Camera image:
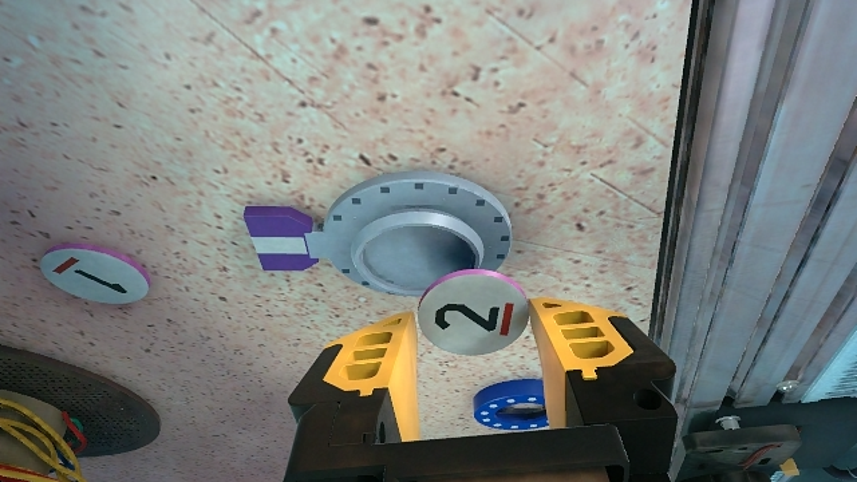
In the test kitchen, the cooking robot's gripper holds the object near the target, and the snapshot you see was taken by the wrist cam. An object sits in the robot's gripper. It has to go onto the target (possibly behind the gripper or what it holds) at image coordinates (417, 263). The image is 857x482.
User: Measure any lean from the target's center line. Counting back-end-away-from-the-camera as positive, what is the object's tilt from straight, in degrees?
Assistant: -16 degrees
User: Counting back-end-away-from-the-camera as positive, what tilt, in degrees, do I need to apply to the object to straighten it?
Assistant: 16 degrees
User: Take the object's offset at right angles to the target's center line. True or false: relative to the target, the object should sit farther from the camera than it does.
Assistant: False
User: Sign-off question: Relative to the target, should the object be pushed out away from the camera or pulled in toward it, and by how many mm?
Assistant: In toward the camera, 8.3 mm
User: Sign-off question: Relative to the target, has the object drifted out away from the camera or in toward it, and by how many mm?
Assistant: Out away from the camera, 8.3 mm
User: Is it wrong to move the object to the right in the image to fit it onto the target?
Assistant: Yes
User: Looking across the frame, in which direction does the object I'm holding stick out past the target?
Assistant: To the right.
